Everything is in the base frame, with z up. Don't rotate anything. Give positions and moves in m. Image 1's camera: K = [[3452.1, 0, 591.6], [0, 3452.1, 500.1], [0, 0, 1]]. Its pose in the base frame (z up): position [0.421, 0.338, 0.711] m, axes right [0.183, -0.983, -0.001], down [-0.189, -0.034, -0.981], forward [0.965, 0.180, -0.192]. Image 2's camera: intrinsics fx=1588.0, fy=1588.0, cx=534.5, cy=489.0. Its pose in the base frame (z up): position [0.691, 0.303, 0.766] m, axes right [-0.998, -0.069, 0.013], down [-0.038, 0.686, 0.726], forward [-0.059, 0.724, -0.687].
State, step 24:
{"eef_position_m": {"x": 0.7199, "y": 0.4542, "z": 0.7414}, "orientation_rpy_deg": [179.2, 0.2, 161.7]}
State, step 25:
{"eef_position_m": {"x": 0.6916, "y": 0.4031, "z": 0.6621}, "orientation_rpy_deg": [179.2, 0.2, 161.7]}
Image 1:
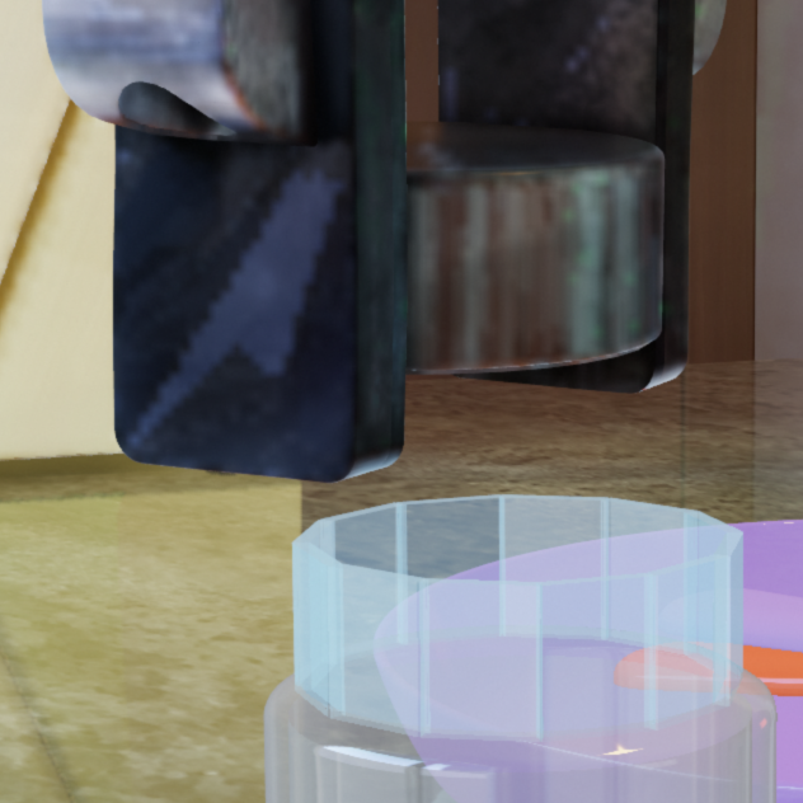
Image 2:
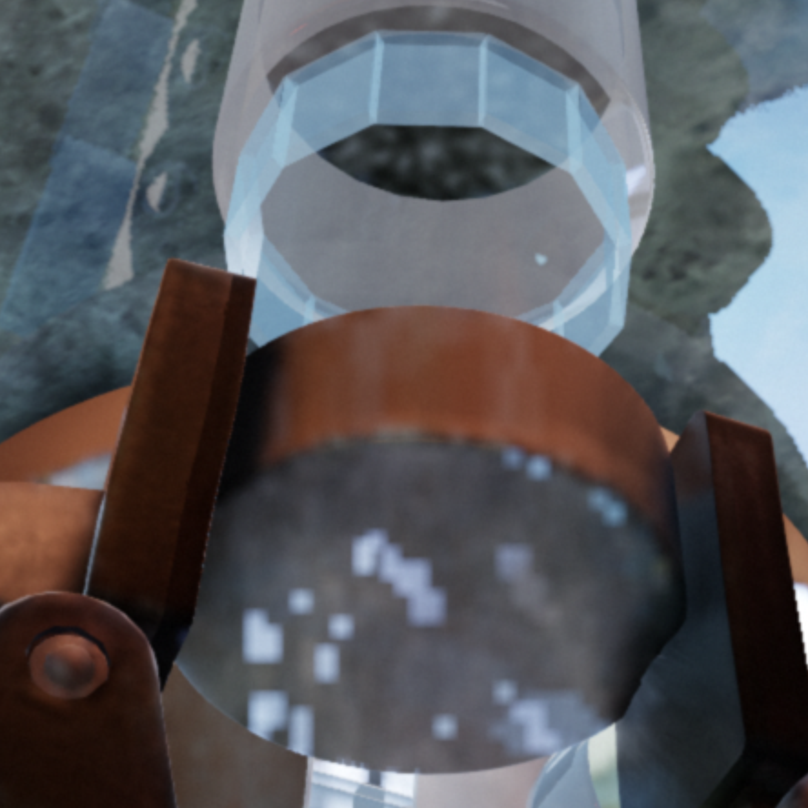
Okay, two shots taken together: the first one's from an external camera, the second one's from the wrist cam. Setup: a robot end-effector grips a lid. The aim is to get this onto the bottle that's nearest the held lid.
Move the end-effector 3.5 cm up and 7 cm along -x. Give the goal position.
{"x": 0.6216, "y": 0.4031, "z": 0.6971}

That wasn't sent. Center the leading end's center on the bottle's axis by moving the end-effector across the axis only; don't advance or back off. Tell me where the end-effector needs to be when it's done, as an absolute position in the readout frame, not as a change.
{"x": 0.6923, "y": 0.3933, "z": 0.6621}
